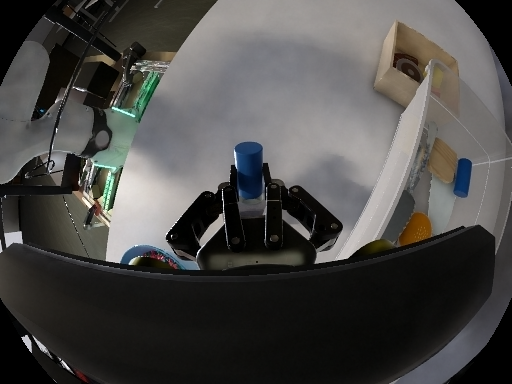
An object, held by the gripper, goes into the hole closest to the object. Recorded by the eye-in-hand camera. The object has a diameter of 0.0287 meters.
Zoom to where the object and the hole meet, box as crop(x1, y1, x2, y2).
crop(190, 110, 300, 220)
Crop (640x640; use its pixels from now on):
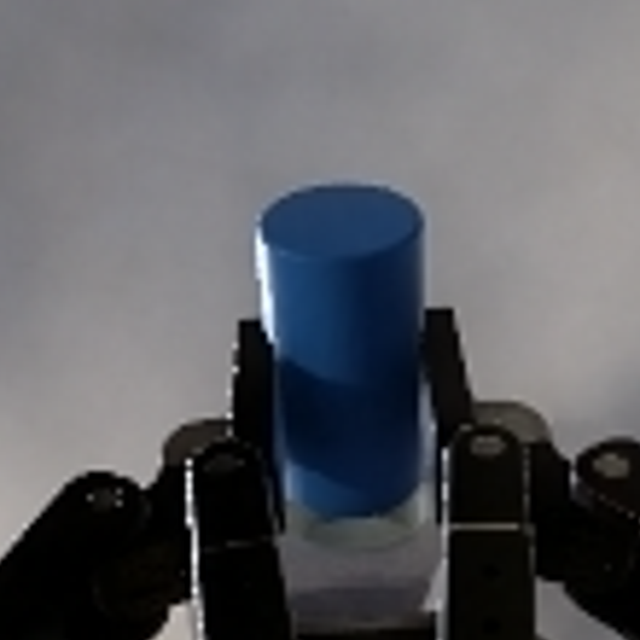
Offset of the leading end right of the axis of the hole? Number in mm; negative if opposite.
0
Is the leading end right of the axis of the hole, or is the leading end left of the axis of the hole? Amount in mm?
0 mm
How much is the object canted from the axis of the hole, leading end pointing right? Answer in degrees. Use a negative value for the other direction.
-1
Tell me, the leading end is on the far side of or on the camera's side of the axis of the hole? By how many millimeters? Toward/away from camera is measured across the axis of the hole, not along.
Can't tell exactly from this view: probably between 3 mm to the far side and 13 mm to the far side. A closer look or another angle would help.
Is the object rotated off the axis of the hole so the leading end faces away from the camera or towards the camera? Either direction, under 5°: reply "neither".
away
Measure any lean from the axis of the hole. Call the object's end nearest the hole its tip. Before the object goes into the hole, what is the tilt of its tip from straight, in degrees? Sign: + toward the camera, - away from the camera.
-13°
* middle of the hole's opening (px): (355, 509)
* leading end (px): (353, 473)
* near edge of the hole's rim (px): (358, 547)
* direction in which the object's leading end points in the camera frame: [0.02, 0.76, 0.65]
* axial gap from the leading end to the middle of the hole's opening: 6 mm
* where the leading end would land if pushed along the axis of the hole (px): (355, 498)
